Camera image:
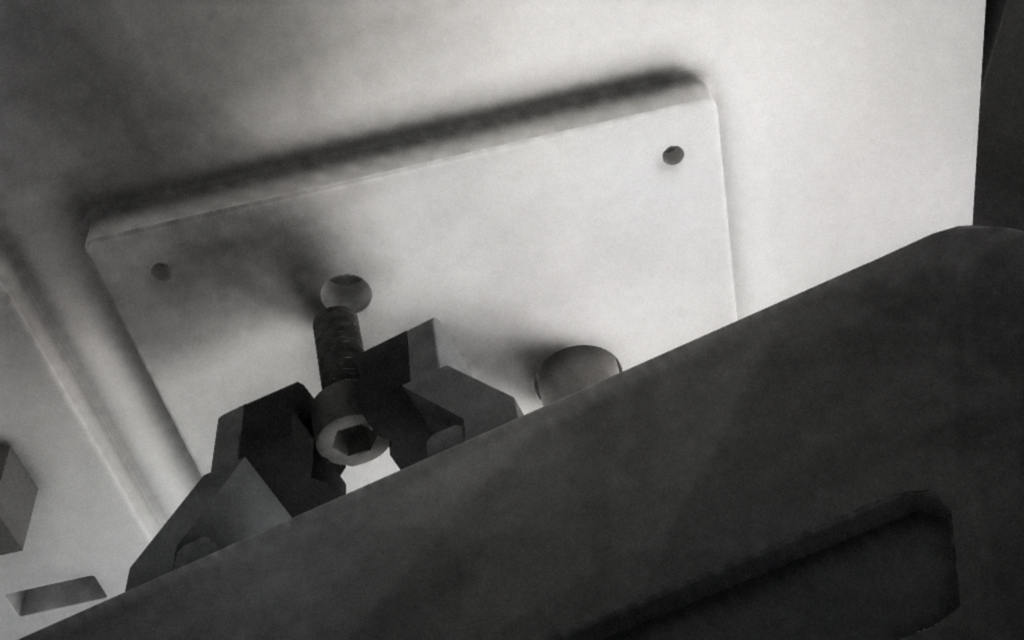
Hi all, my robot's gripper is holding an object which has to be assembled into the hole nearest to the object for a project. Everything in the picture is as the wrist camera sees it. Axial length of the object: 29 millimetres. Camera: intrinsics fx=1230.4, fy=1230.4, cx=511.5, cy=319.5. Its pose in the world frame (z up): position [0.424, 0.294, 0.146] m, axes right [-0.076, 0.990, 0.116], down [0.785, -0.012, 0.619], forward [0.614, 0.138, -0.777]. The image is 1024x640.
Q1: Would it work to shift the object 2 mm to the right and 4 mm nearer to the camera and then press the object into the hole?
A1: No. Tilt the object's rear end 6 degrees to the left and 5 degrees nearer to the camera, pivoting on its leading end. Then make that move, and push it straight in.

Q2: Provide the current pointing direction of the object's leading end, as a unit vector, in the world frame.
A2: [-0.09, -0.10, -0.99]

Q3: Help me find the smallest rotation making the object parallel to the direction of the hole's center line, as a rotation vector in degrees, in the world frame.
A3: [6, -5, 0]

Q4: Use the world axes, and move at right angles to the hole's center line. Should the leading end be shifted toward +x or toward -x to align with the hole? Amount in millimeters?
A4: -x, 4 mm
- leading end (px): (335, 321)
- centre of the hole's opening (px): (346, 295)
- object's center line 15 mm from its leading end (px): (345, 381)
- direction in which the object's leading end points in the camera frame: [-0.21, -0.68, 0.70]
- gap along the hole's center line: 3 mm
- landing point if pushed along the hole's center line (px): (335, 312)
